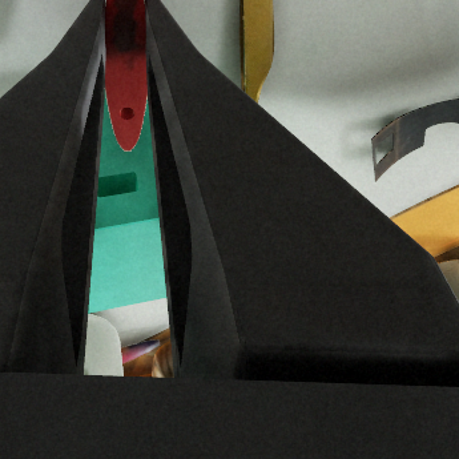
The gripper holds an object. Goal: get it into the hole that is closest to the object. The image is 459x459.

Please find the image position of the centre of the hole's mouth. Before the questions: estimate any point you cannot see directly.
(116, 184)
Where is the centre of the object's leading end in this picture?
(127, 144)
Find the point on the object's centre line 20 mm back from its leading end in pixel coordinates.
(126, 90)
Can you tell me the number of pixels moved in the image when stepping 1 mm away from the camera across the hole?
3.5
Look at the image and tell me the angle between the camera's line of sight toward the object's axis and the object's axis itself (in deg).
40.1 degrees
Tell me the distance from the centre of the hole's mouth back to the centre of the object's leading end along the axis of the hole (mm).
16.5 mm
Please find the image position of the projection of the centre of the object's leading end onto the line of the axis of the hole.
(115, 151)
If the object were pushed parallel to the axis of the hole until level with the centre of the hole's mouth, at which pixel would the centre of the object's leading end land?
(128, 178)
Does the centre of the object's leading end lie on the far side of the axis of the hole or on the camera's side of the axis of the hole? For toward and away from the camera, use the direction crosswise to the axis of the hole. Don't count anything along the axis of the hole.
Far side
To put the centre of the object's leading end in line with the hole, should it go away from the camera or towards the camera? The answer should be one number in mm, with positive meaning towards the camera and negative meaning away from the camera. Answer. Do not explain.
1.7
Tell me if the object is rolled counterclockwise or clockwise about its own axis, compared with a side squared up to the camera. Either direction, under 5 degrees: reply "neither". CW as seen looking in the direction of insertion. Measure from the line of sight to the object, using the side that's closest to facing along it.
neither
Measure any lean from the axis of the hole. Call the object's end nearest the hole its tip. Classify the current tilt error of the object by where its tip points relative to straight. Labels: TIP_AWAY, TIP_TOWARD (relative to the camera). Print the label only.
TIP_TOWARD
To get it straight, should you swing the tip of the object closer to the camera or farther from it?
farther
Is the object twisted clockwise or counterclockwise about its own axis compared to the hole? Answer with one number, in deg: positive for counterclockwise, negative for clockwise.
-7.6
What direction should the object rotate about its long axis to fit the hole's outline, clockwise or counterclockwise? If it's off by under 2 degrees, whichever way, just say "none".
Counterclockwise
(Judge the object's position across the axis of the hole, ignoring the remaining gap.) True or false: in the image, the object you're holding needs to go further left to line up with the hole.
True
